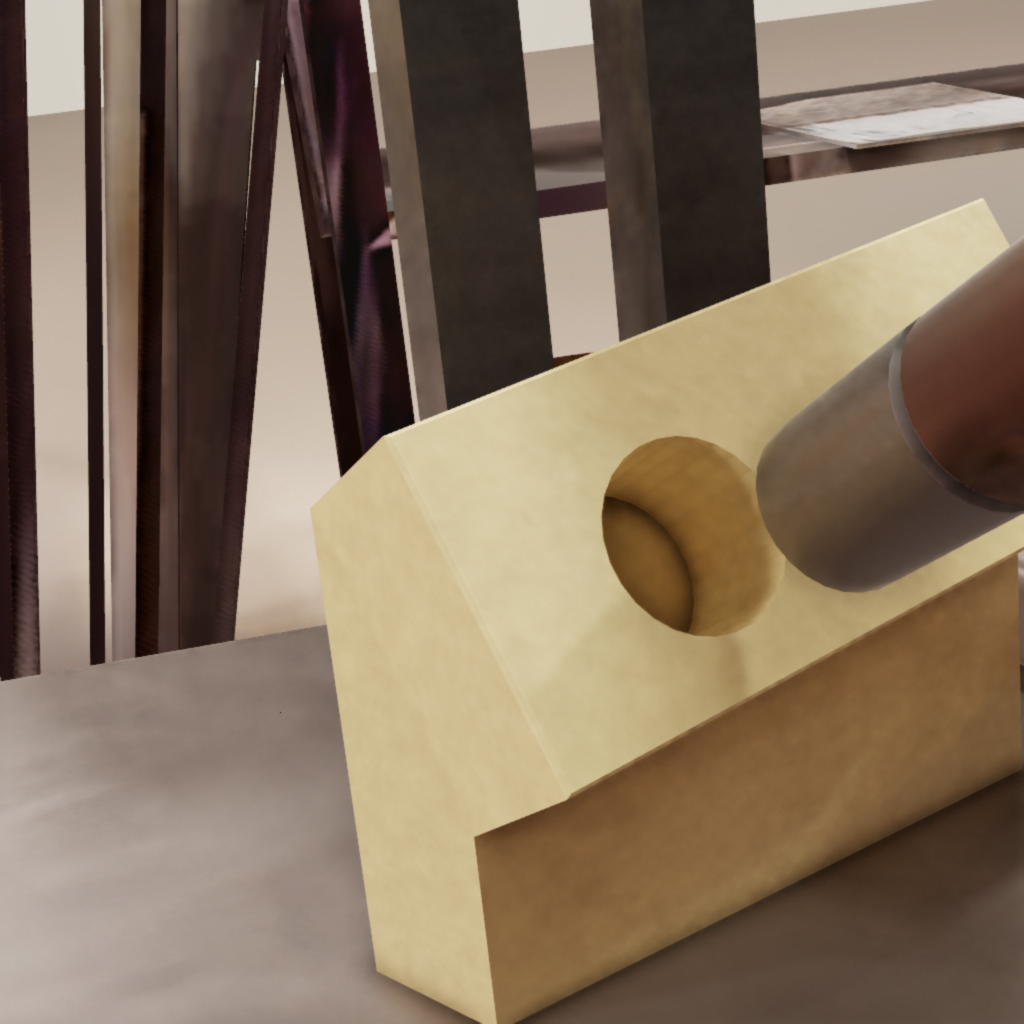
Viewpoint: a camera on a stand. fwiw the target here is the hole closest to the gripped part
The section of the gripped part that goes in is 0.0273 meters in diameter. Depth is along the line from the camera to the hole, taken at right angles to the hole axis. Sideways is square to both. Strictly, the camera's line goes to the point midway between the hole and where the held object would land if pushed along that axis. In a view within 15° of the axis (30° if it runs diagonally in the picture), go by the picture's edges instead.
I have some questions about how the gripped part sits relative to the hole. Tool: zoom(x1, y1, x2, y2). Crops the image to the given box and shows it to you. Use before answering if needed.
zoom(424, 220, 1024, 820)
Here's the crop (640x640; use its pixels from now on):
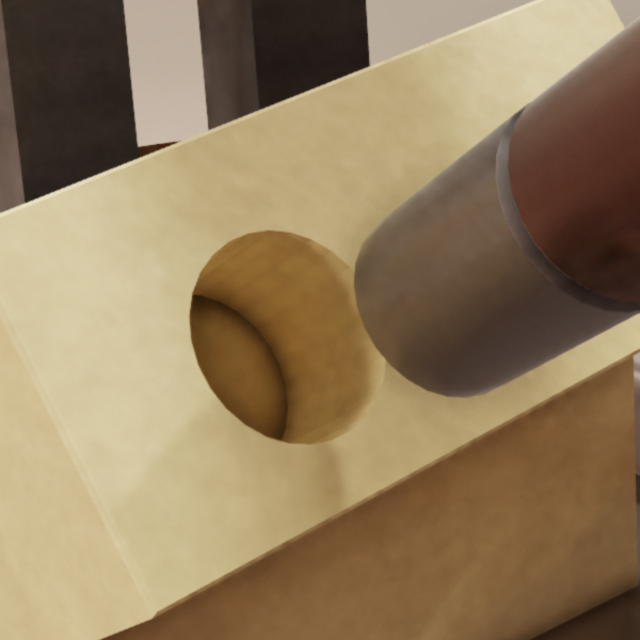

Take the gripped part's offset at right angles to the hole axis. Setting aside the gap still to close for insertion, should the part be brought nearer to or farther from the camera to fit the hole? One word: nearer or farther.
nearer

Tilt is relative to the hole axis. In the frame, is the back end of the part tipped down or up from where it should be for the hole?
up

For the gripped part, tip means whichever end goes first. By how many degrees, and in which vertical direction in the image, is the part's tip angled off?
2.6° down

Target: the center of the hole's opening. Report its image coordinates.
(289, 335)

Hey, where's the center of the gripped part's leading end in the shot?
(435, 305)

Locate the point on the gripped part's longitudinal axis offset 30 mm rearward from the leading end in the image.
(572, 216)

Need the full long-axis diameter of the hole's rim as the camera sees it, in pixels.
225 px

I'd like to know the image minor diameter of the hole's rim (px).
184 px

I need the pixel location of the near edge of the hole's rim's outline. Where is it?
(207, 382)

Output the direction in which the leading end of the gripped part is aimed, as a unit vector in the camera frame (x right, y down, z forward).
[-0.39, 0.35, 0.85]

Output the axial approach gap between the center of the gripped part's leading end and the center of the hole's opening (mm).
18.1 mm

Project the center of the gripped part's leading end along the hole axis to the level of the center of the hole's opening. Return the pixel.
(363, 345)

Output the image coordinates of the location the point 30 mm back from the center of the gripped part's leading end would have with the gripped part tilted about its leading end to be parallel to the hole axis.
(576, 227)
